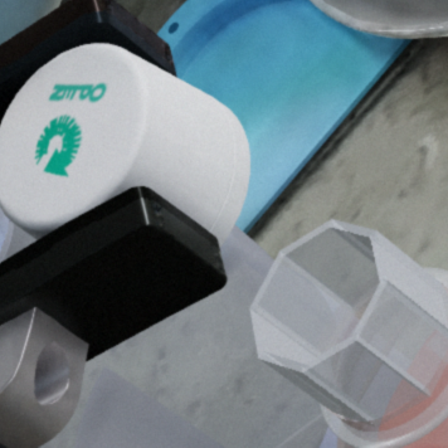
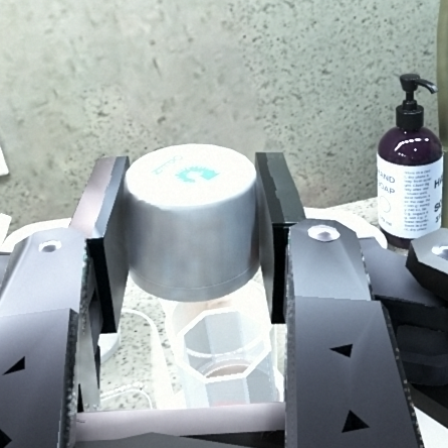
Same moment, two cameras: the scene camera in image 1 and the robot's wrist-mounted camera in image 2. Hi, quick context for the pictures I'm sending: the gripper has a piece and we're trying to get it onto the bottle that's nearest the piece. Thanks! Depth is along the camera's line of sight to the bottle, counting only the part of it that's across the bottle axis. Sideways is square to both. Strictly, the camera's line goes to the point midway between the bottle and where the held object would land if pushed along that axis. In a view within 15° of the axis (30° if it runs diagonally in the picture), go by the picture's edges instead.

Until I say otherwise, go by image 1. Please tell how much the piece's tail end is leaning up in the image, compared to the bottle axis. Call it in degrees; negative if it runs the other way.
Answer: -4

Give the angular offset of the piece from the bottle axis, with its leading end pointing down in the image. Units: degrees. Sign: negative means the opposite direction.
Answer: -4

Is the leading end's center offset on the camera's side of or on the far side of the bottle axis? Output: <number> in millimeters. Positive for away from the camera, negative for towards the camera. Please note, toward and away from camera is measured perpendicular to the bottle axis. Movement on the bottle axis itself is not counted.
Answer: 4.5

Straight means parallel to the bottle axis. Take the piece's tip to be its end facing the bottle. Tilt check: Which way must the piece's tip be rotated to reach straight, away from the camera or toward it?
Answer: The tip must be rotated 5° toward the camera.

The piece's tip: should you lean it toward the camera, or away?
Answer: toward
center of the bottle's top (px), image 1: (317, 294)
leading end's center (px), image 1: (165, 195)
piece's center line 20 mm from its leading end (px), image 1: (78, 142)
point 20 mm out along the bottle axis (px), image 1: (238, 235)
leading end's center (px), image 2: (194, 255)
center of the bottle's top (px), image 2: (223, 341)
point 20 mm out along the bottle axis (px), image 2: (213, 283)
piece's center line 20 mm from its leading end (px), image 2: (191, 183)
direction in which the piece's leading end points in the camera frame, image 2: [0.01, 0.92, 0.39]
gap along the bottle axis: 32.3 mm
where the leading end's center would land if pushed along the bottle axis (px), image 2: (213, 355)
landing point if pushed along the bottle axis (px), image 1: (293, 293)
